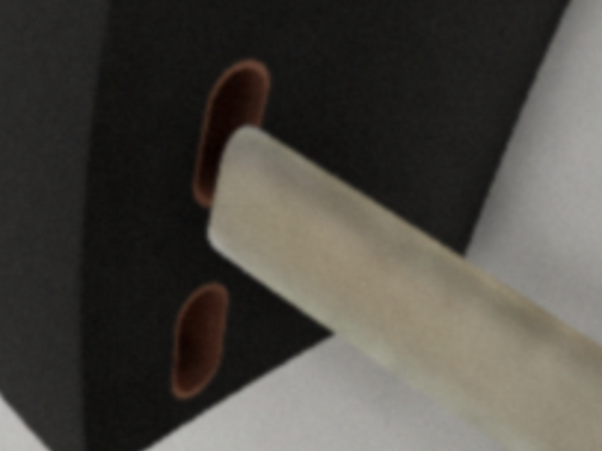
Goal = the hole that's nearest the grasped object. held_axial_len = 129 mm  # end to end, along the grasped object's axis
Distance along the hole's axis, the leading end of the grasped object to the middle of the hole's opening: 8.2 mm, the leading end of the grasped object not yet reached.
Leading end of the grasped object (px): (227, 184)
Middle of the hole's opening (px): (230, 135)
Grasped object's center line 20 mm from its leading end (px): (383, 290)
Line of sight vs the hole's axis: 50°
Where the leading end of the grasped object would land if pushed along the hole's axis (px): (178, 149)
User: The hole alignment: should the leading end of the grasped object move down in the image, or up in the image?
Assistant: Up
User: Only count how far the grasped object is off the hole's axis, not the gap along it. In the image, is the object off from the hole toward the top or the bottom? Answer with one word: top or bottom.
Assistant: bottom
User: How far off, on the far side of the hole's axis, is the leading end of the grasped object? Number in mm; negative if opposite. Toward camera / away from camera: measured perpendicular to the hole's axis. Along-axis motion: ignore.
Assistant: -5.9
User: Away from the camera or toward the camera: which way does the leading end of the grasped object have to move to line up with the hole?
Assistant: Away
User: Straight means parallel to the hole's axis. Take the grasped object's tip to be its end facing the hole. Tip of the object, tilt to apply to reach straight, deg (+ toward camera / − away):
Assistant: -3°
